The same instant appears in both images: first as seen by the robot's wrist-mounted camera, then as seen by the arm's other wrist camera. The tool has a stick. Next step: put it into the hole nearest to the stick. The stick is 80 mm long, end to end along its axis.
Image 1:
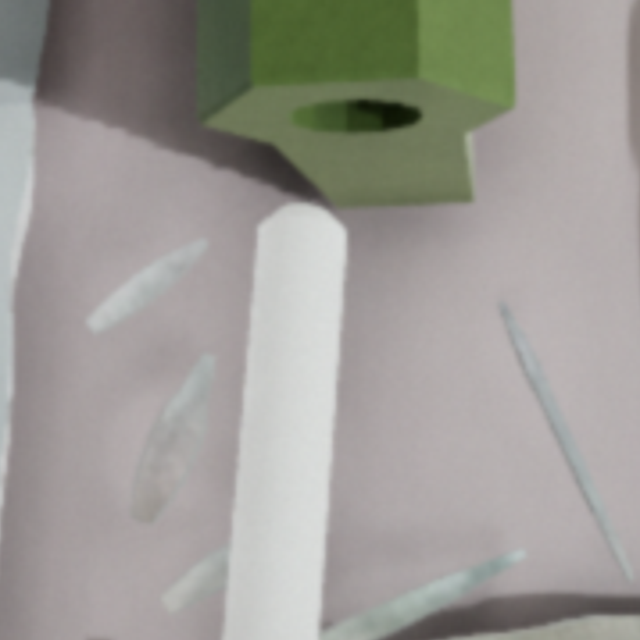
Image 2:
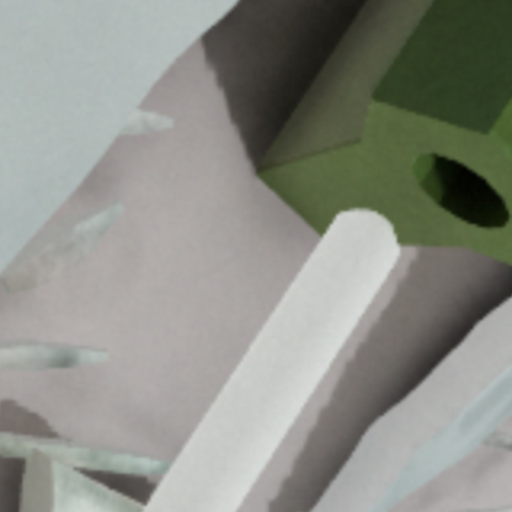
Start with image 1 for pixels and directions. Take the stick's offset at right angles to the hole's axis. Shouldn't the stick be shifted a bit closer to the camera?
Yes

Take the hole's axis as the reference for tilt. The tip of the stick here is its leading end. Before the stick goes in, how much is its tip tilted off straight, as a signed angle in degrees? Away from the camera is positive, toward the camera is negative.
+8.2°

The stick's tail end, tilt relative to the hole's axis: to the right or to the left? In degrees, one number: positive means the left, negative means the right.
4.9

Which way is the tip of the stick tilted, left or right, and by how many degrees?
Right, 4.9 degrees
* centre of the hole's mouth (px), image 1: x=355, y=116
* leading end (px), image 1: x=304, y=212
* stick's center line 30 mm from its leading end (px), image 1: x=274, y=588
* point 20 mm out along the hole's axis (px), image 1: x=360, y=368
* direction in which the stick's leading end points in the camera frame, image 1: [0.08, -0.91, 0.40]
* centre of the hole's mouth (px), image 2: x=459, y=192
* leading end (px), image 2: x=375, y=225
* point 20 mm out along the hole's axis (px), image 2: x=343, y=369
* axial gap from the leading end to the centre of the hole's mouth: 7 mm
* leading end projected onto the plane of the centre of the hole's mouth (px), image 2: x=417, y=161
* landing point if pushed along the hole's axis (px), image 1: x=303, y=125

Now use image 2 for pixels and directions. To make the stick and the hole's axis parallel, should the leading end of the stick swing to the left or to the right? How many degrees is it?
right, 0.5°
